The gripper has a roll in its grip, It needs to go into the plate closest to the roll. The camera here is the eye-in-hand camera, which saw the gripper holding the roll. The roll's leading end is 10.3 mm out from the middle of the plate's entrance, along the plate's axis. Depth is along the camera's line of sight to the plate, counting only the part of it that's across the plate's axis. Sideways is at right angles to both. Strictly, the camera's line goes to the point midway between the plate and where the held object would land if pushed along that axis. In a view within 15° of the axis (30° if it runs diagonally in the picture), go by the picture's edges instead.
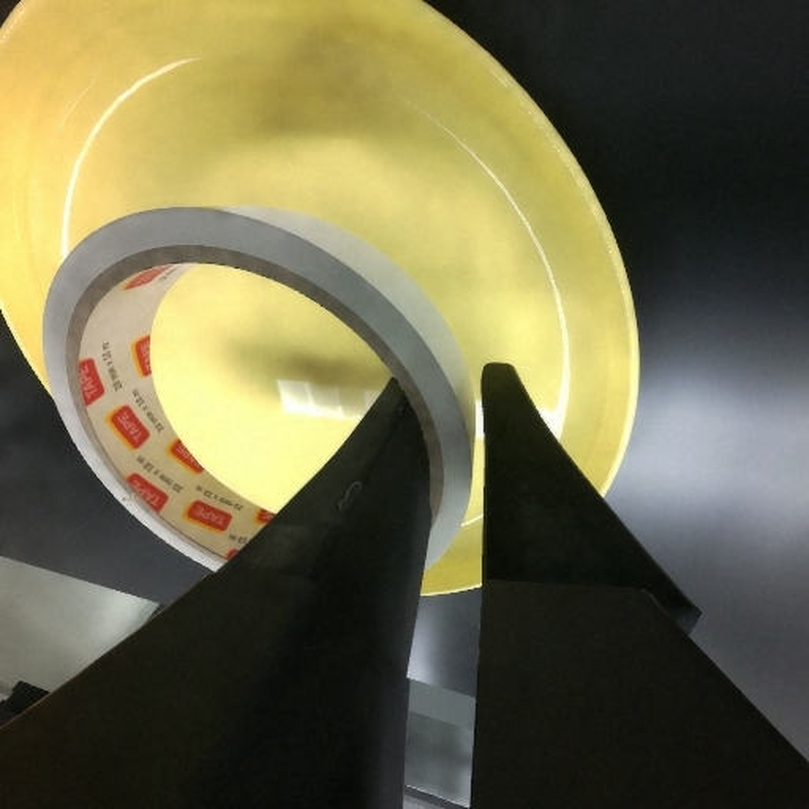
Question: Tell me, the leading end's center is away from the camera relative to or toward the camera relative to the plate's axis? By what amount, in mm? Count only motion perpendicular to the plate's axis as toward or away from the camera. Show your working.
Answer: Leading end at (290, 417), plate at (278, 417)
Gap along the axis ≈ 10.3 mm
Pushed straight in, it lands at (308, 395)
Its miss has a component of 36.2 px toward the camera
Scale that way ≈ 2.45 px/mm
Offset = 36.2 / 2.45 = 14.8 mm
Final answer: toward, 14.8 mm
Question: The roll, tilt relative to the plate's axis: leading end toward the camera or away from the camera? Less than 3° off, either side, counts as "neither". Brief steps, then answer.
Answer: Leading end at (290, 417)
20 mm back along its center line: (244, 466)
If it were straight, that would be at (242, 473)
The difference has a component of 5.8 px toward the camera
At about 2.77 px/mm, that's 5.8 / 2.77 = 2.1 mm
Its back end leans asin(2.1 / 20) = 6° that way, so its leading end points away from the camera
Final answer: away
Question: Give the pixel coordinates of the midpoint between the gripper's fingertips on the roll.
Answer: (449, 397)
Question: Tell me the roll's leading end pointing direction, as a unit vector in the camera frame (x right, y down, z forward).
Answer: [0.21, -0.48, 0.85]
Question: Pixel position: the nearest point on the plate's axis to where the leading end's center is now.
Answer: (258, 439)
